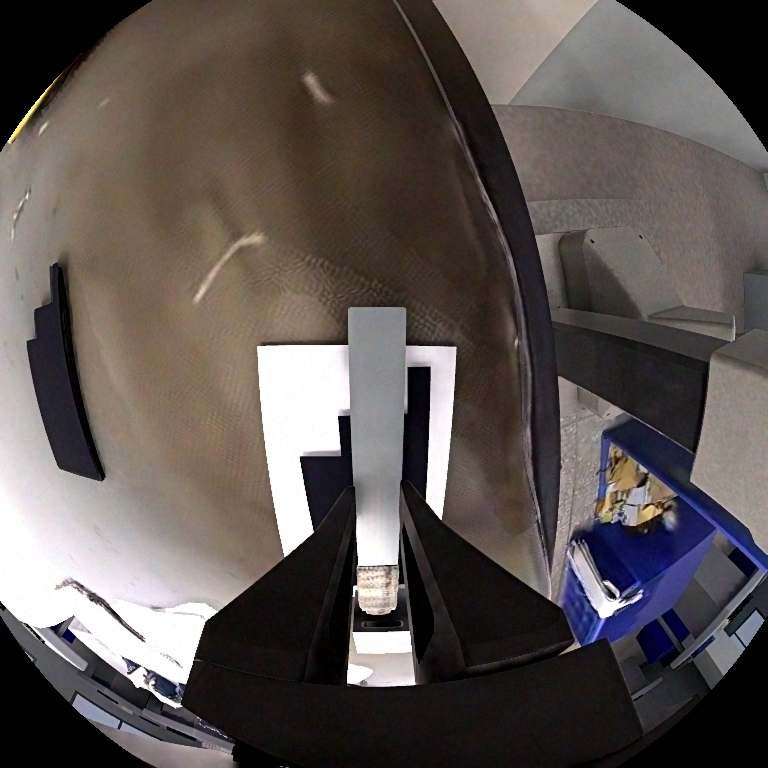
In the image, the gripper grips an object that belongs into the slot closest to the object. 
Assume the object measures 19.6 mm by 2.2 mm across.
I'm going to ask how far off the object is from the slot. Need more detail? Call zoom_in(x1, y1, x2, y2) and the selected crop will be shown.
zoom_in(320, 530, 440, 650)
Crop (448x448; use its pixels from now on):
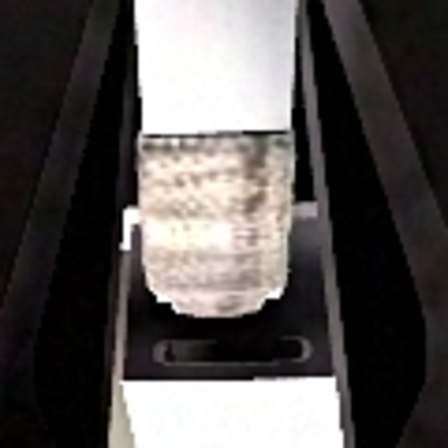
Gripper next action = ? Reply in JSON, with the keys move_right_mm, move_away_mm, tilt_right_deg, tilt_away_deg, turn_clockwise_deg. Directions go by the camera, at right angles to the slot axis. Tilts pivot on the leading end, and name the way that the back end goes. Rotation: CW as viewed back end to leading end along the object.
{"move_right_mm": 1.8, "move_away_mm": 1.7, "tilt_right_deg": -2, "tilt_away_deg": 0, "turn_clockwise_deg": 2}
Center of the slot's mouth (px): (232, 351)
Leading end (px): (217, 311)
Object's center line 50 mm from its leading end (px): (215, 97)
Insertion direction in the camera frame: [0.02, 0.96, 0.29]
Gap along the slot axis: 16.3 mm
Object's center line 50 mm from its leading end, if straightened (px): (202, 96)
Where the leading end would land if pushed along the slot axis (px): (221, 361)
